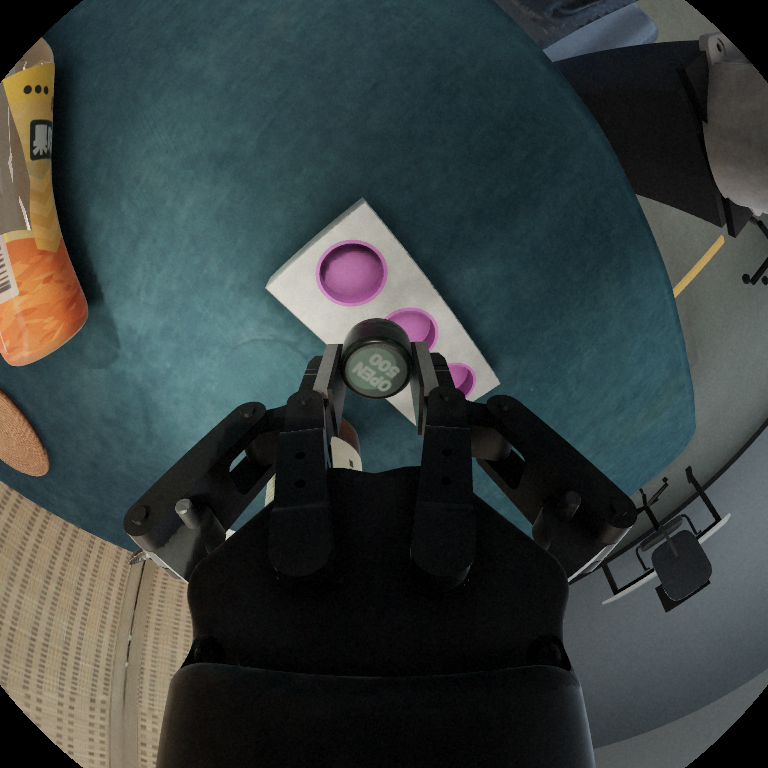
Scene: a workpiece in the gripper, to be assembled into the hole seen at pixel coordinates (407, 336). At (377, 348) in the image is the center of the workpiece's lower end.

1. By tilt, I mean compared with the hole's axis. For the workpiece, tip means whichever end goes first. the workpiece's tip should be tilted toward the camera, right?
yes

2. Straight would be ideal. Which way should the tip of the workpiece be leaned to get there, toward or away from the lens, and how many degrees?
Toward the lens, 5°

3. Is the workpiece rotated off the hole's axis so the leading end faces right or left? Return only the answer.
Right

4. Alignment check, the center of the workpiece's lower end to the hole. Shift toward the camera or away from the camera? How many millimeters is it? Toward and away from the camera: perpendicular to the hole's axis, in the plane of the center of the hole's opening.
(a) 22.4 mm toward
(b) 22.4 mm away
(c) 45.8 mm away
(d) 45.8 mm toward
b

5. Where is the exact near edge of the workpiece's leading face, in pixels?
(367, 318)

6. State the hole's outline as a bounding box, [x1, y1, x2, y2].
[379, 310, 435, 359]

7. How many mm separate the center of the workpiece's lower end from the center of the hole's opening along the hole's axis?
37.7 mm

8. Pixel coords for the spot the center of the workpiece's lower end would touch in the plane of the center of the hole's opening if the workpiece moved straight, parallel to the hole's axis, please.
(369, 311)

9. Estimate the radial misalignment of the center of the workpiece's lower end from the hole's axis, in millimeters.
27.7 mm
